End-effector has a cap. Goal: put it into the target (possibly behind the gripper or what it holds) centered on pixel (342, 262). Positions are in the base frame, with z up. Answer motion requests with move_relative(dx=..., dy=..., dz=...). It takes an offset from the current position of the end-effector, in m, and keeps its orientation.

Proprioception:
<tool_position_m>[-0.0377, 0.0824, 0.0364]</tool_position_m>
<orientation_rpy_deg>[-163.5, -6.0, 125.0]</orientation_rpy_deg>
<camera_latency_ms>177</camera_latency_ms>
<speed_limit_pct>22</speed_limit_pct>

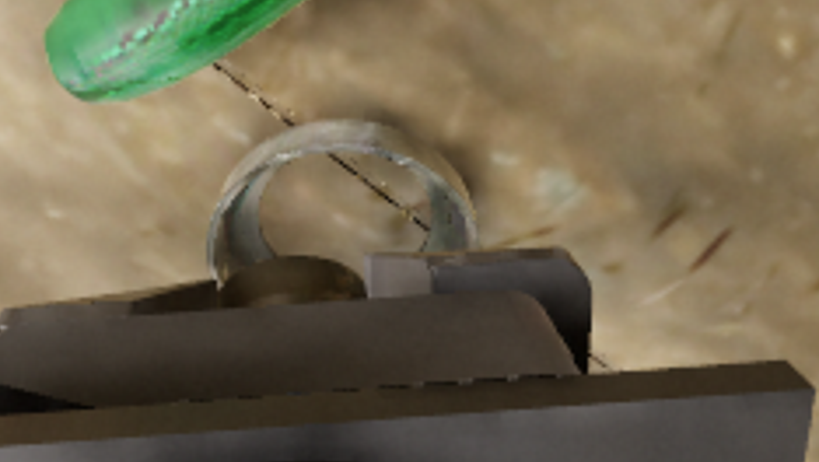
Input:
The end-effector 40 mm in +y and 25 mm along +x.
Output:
move_relative(dx=0.0250, dy=0.0400, dz=0.0000)
